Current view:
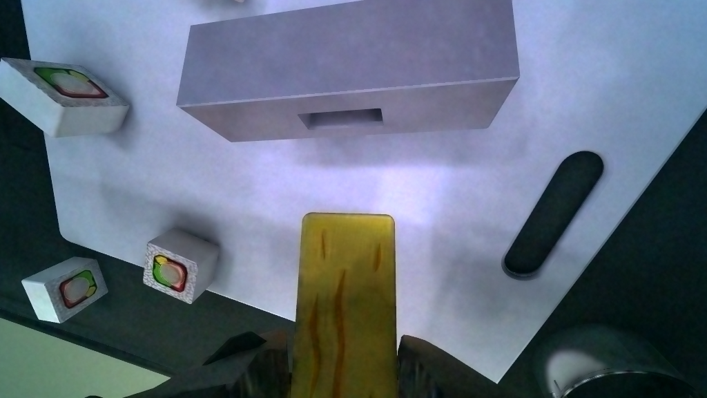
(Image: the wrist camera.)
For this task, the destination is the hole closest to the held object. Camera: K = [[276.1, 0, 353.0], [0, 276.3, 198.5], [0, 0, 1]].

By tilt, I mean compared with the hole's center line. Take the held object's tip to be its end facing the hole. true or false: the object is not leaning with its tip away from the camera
false
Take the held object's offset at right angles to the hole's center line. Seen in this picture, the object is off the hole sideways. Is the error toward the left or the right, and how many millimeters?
Toward the right, 3.3 mm
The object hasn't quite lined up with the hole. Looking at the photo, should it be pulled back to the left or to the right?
It should be pulled back to the left.
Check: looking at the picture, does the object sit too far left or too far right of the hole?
Too far right
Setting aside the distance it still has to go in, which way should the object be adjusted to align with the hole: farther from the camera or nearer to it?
Farther
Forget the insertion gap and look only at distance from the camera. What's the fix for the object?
Move it away from the camera.
